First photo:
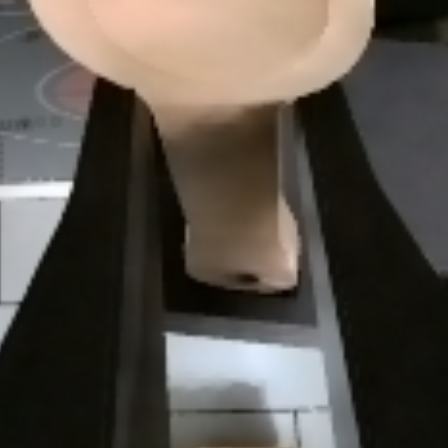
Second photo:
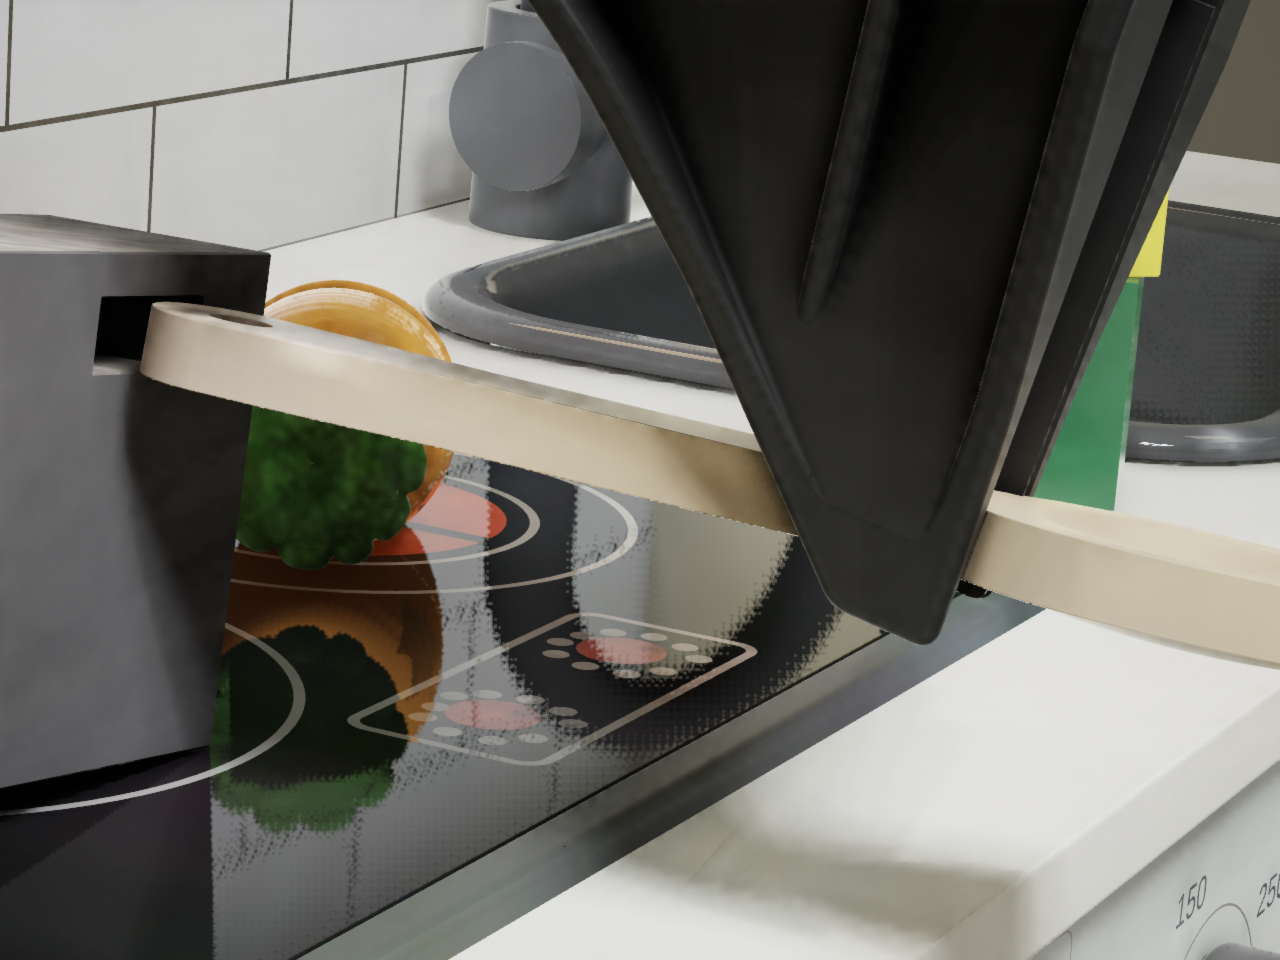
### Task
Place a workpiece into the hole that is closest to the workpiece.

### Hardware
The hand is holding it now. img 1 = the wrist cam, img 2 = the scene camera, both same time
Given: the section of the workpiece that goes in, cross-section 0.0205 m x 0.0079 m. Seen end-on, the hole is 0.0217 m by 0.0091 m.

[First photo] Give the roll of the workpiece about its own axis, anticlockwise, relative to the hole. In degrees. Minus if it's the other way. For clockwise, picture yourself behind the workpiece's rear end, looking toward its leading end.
-1.1
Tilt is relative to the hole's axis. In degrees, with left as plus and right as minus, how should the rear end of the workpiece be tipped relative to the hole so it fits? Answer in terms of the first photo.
-5.2°
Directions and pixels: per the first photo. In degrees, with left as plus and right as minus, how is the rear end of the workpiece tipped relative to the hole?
+5.2°
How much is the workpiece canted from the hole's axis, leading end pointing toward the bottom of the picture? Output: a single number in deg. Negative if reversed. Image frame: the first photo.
+4.2
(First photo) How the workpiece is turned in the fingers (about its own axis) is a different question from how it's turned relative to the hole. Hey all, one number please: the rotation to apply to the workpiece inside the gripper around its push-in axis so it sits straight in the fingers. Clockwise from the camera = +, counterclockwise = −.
-8.5°
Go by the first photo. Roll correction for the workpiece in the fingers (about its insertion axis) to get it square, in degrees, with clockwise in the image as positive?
-8.5°
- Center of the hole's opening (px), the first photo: (243, 270)
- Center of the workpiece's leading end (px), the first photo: (244, 270)
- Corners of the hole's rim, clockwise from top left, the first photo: (190, 242), (300, 253), (298, 299), (187, 288)
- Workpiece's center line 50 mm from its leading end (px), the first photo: (234, 192)
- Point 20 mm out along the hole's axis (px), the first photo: (251, 251)
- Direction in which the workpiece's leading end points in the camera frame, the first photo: [0.18, 0.43, 0.89]
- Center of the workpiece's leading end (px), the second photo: (155, 335)
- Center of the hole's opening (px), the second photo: (149, 334)
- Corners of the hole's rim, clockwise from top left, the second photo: (101, 296), (203, 295), (194, 371), (92, 375)
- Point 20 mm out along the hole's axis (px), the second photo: (297, 362)
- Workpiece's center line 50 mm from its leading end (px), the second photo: (552, 432)
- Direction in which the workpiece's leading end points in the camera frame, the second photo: [-0.92, -0.23, 0.32]
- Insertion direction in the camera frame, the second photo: [-0.89, -0.17, 0.42]
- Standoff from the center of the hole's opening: 0.9 mm
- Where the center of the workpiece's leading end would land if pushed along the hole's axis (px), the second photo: (148, 333)
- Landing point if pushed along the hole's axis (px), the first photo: (244, 271)
